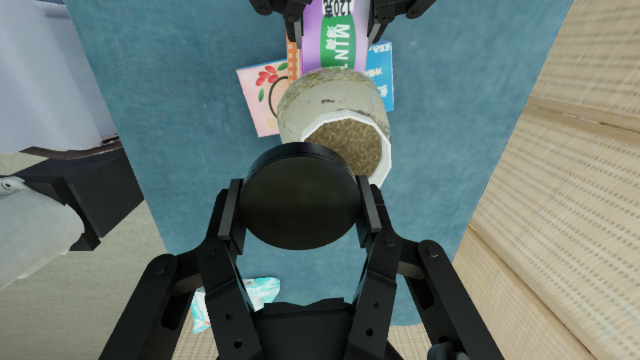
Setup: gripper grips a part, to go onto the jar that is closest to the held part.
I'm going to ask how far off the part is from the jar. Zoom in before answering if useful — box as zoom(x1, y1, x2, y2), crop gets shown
zoom(110, 20, 400, 310)
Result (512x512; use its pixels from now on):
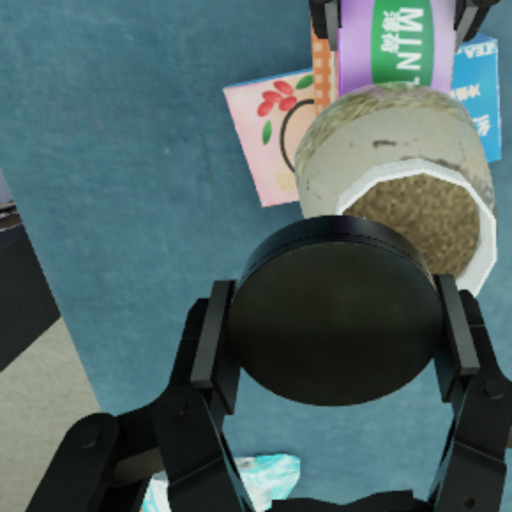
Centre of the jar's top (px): (412, 255)
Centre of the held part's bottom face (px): (337, 303)
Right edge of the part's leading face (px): (432, 291)
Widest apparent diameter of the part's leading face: 195 px
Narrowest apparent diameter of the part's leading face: 157 px
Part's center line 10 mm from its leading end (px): (337, 322)
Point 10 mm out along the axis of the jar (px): (416, 269)
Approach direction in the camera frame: [-0.04, -0.50, 0.87]
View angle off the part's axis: 36.5°
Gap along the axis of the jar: 7 mm
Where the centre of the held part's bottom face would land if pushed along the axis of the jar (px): (337, 292)
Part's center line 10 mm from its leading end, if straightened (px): (336, 320)

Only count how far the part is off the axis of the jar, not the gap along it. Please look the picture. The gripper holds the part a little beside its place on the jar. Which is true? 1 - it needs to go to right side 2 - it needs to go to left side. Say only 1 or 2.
1

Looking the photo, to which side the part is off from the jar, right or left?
Left

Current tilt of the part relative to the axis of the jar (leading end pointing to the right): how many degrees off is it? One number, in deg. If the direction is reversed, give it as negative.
-2.6

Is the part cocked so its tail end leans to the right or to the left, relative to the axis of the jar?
Right

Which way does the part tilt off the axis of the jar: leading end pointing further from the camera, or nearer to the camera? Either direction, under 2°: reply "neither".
Nearer

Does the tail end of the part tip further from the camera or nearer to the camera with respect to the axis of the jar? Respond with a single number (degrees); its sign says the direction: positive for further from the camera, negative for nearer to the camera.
4.0

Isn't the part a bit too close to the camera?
No
